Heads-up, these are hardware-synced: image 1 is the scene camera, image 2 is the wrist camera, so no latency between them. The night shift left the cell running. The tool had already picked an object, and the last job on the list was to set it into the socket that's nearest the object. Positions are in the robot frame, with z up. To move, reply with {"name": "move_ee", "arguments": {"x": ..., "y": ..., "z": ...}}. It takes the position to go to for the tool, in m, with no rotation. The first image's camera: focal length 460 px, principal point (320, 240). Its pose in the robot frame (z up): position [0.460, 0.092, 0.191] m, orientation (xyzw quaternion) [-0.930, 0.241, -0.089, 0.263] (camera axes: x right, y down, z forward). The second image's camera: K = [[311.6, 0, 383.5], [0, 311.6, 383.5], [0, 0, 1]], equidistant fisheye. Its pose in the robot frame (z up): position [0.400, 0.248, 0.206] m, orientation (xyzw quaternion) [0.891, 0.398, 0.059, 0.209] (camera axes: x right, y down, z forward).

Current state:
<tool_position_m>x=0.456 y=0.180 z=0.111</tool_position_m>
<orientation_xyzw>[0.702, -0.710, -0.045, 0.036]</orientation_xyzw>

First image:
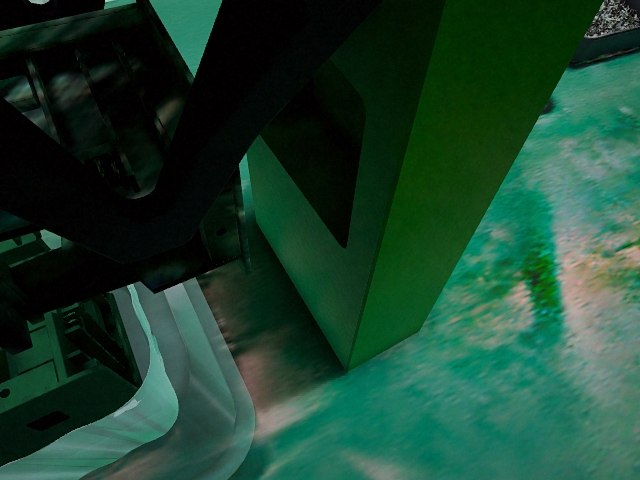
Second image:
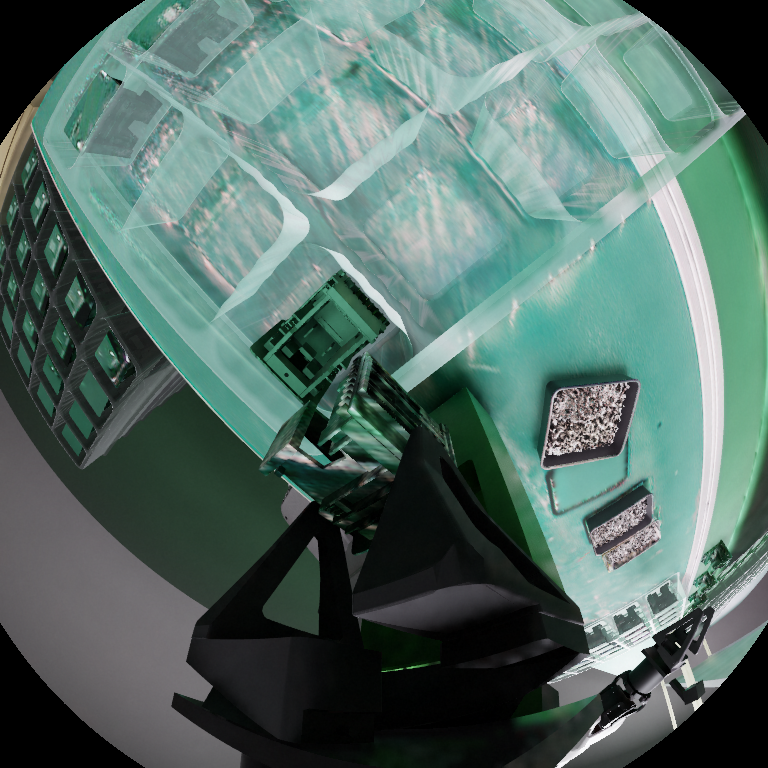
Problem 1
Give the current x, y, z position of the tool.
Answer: x=0.456 y=0.180 z=0.111

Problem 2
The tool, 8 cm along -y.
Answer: {"name": "move_ee", "arguments": {"x": 0.456, "y": 0.100, "z": 0.111}}
